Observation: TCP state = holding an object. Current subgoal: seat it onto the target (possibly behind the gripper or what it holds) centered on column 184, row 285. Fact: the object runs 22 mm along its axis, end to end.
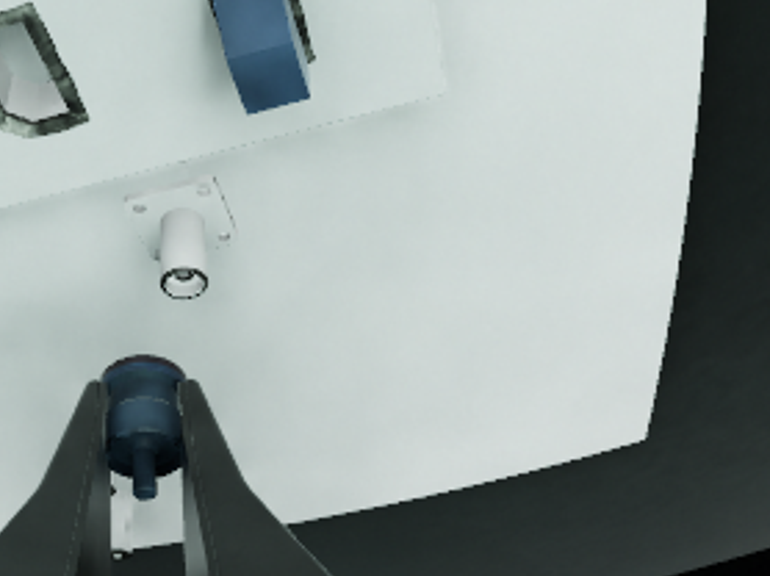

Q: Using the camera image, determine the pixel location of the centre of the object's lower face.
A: (143,382)
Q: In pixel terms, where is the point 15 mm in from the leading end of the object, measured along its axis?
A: (144,457)
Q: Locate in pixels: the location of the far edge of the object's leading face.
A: (144,410)
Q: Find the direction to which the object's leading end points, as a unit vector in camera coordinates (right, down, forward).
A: [-0.05, -0.59, 0.81]
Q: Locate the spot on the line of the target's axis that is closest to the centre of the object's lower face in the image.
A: (187,380)
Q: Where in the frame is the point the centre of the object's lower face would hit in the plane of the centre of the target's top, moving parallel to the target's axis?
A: (144,288)
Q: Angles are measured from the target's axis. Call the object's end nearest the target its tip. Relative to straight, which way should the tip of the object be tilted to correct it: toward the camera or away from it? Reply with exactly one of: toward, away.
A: toward
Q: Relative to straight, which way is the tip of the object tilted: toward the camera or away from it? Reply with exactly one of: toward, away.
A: away
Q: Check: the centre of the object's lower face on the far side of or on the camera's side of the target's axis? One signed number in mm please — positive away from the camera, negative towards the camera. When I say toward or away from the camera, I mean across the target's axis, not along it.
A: 1
